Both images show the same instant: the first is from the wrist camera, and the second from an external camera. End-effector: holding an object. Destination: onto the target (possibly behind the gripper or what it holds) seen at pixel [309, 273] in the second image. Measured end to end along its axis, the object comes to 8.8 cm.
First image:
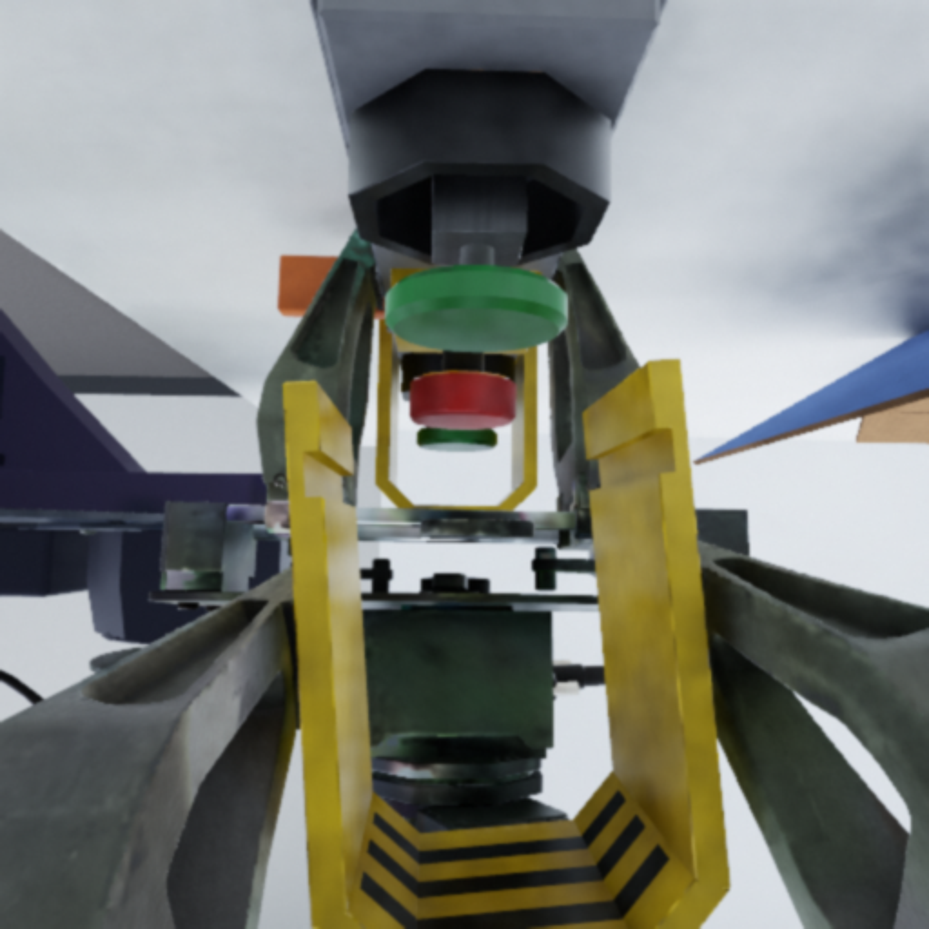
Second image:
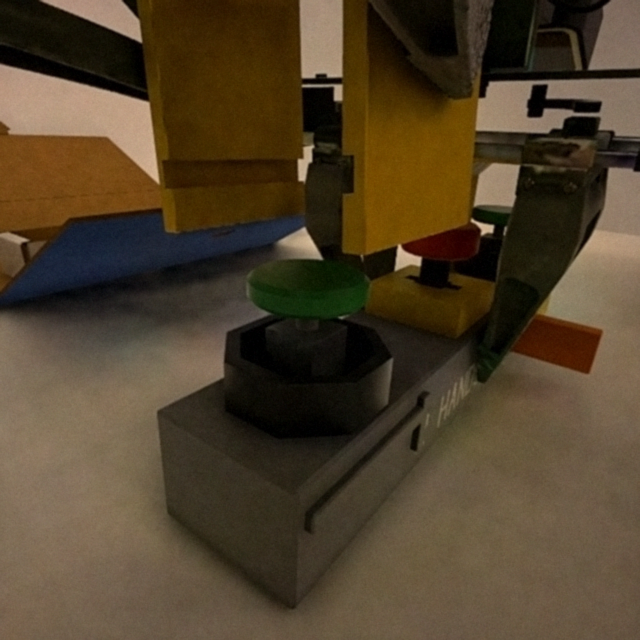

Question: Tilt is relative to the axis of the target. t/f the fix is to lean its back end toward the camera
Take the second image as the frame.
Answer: true
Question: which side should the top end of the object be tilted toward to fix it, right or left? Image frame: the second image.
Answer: right
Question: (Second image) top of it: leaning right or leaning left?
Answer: left
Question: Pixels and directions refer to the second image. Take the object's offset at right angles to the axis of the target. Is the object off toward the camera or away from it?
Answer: away
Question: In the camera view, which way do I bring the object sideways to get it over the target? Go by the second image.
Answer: To the left
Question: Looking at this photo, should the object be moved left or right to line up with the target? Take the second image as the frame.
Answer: It should be moved left.
